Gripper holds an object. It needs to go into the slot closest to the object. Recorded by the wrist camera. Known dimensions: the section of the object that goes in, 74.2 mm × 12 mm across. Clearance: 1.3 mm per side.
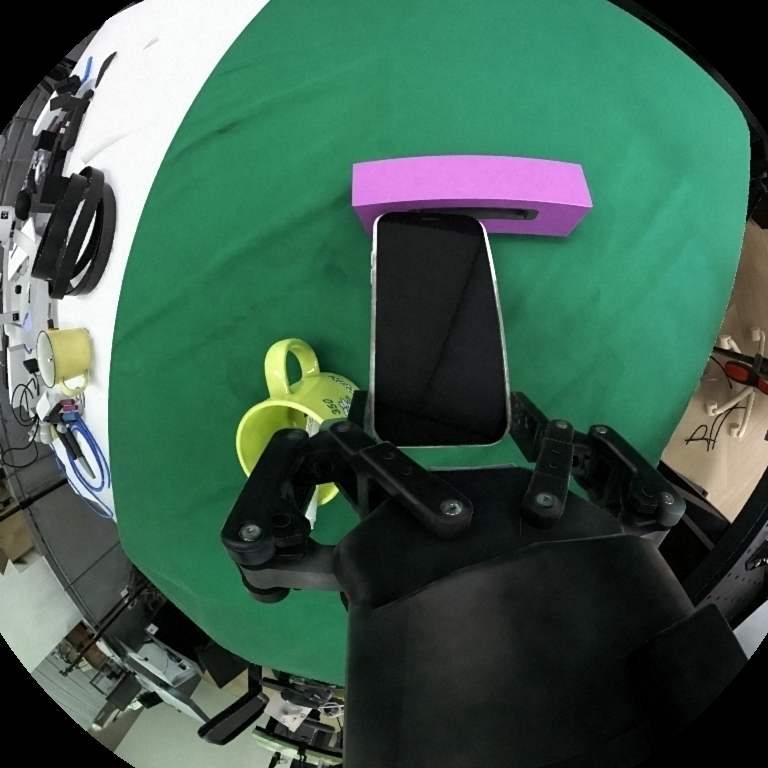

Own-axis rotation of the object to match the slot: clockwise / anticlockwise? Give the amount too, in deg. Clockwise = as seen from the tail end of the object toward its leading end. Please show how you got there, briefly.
Across its leading end, its midline runs from [385, 215] to [471, 219]
Matched to the slot, that would run from [386, 220] to [471, 215]
So it's rolled about 9° clockwise
=> 9° anticlockwise
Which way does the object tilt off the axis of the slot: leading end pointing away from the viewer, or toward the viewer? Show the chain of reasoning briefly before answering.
If it were straight, the object would be seen about 61° from end-on
It's seen about 47° from end-on
Its tail end leans 61 - 47 = 14° toward the viewer, so its leading end points away from the viewer
=> Away
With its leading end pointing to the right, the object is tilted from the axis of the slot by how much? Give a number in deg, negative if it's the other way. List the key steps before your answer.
Leading end at [429, 216]
50 mm back along its center line: [434, 276]
If it were straight, that would be at [433, 285]
The difference has a component of 2.7 px to the right
At about 1.61 px/mm, that's 2.7 / 1.61 = 1.7 mm
Its tail end leans asin(1.7 / 50) = 2° that way, so its leading end points to the left
=> -2
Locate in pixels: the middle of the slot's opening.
[473, 213]
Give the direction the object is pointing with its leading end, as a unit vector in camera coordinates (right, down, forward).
[0.01, -0.97, 0.23]
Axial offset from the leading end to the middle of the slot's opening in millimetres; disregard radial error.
2.0 mm
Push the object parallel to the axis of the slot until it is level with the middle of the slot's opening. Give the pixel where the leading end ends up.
[428, 214]
